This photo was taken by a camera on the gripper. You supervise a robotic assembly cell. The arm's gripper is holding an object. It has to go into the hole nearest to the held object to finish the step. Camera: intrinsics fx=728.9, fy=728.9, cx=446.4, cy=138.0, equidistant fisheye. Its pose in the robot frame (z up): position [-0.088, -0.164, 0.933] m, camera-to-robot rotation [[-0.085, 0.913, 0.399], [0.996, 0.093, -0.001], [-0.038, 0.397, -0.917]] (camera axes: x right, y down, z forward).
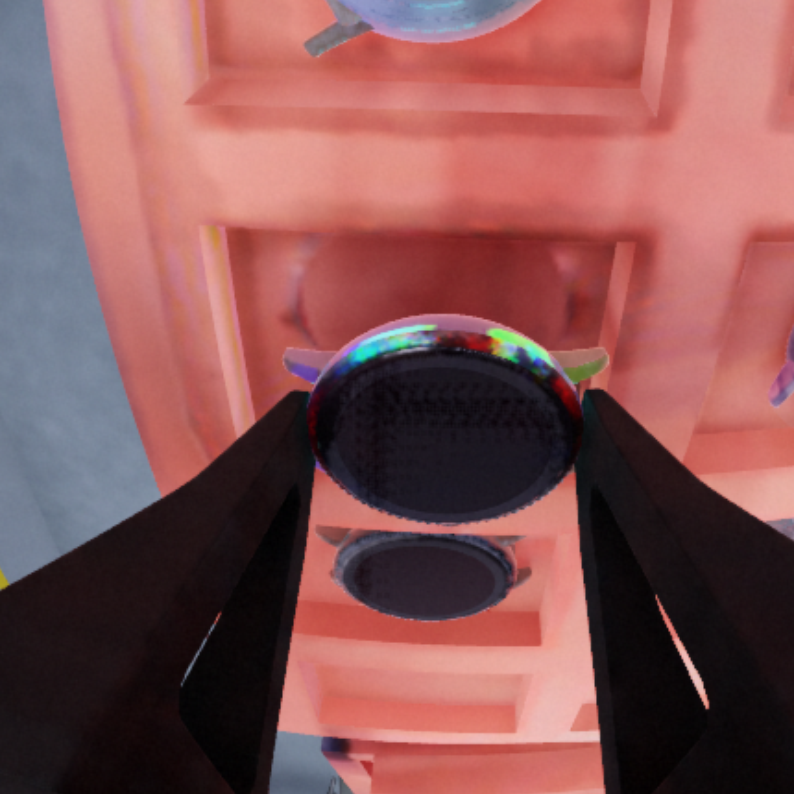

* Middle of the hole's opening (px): [411, 374]
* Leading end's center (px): [446, 400]
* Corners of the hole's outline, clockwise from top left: [194, 221], [636, 240], [588, 481], [242, 462]
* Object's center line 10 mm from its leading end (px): [444, 443]
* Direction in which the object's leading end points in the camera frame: [0.03, -0.37, 0.93]
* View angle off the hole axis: 42°

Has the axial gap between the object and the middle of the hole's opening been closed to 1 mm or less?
No
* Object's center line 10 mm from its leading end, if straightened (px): [443, 444]
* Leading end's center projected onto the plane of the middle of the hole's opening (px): [447, 375]

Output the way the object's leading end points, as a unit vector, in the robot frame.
[0.03, 0.00, -1.00]

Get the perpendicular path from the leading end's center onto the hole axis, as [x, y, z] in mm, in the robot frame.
[0.4, -6.1, 0.0]

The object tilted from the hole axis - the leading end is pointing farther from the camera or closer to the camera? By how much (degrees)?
Farther, 2°

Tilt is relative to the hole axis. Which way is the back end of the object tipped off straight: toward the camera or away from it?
The back end is tipped toward the camera.

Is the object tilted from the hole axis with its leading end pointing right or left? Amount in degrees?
0°

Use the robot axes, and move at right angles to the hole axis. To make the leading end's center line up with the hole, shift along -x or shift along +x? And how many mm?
+x, 0.4 mm

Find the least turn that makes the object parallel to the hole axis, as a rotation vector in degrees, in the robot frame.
[0, 2, 0]
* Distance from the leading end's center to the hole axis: 6.1 mm
